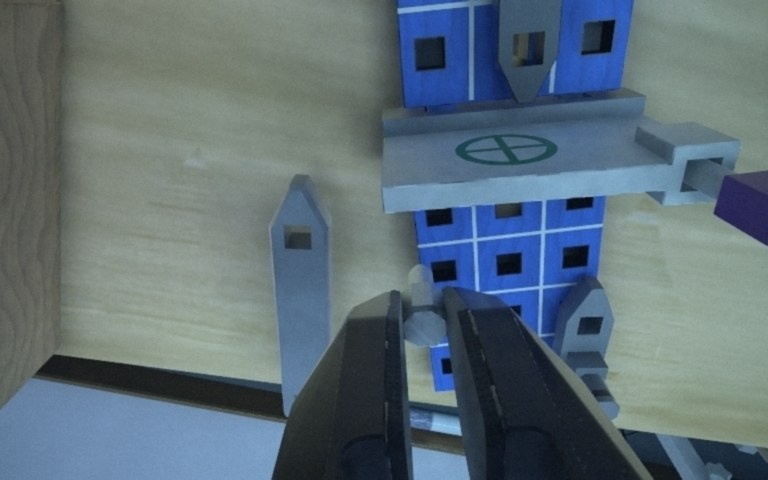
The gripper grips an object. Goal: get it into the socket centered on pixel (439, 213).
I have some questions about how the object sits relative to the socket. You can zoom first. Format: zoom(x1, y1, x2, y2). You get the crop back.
zoom(340, 160, 520, 340)
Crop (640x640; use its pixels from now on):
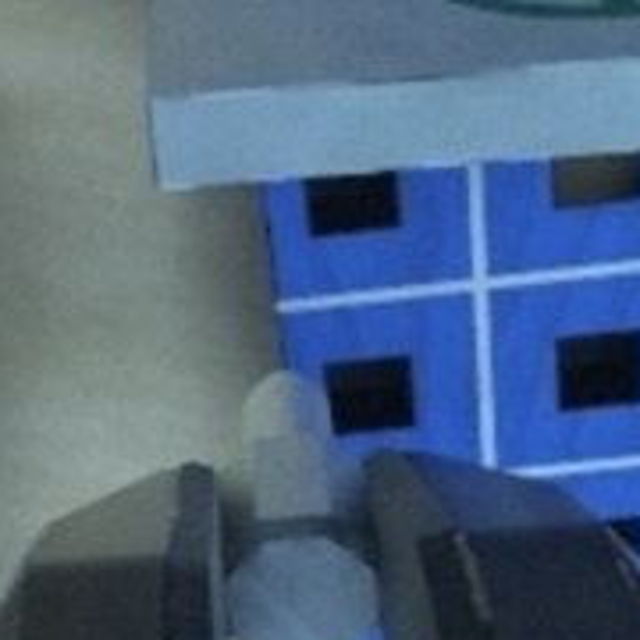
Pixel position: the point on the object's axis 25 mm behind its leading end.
(300, 582)
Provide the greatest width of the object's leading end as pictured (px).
68 px
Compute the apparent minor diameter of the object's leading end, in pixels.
59 px
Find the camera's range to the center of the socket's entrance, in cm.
14.3 cm
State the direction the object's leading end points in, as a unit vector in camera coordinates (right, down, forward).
[0.04, -0.41, 0.91]
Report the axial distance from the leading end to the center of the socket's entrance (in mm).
25.9 mm
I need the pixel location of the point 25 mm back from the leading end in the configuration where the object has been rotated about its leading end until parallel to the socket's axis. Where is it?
(307, 607)
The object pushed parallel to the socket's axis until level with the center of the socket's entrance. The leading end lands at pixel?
(268, 240)
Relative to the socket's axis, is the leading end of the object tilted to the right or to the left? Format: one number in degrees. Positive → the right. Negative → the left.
0
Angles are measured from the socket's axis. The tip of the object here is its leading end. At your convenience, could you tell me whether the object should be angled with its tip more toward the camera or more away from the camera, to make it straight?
Toward
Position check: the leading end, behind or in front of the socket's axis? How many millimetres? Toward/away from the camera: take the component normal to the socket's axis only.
Behind, 3.5 mm
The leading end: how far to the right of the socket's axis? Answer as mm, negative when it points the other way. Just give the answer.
-8.1
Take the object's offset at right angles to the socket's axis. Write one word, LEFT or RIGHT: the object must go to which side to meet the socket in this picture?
RIGHT
